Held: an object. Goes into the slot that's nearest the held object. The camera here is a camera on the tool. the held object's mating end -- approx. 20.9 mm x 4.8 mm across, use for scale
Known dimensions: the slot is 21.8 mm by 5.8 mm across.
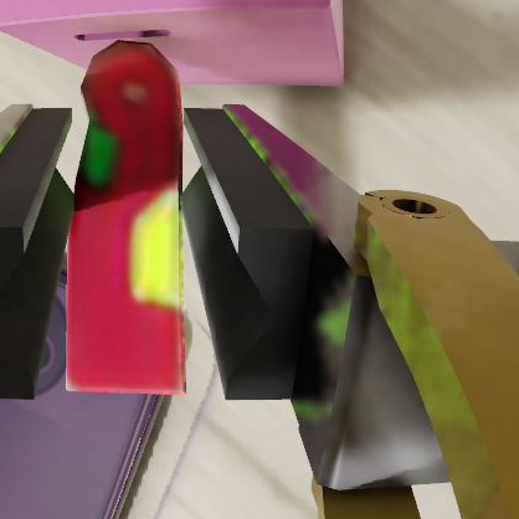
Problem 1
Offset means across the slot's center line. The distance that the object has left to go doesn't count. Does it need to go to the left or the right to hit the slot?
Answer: left
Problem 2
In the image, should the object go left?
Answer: Yes
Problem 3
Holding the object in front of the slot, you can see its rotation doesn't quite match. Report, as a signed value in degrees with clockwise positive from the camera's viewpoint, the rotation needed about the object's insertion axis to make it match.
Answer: -18 degrees
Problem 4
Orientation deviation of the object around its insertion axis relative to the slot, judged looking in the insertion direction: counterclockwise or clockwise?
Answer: clockwise
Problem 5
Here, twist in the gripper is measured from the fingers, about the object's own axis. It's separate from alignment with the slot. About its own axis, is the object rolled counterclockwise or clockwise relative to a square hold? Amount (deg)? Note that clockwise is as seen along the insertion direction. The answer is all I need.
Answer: Counterclockwise, 1 degree
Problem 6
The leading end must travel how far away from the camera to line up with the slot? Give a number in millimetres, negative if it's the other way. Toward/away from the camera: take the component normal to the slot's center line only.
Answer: 4.2
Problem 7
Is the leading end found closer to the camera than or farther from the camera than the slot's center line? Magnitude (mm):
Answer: Closer, 4.2 mm
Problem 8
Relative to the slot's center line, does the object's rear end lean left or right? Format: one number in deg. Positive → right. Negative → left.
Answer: 1
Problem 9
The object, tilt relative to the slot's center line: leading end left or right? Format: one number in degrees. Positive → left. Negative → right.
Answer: 1
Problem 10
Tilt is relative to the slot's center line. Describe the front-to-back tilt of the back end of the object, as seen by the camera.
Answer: Leaning toward the camera
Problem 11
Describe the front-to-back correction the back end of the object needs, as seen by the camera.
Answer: Leaning away from the camera
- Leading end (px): [131, 42]
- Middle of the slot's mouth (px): [122, 35]
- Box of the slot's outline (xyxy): [75, 29, 171, 40]
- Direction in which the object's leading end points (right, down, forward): [0.01, -1.00, -0.01]
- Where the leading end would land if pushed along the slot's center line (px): [131, 30]
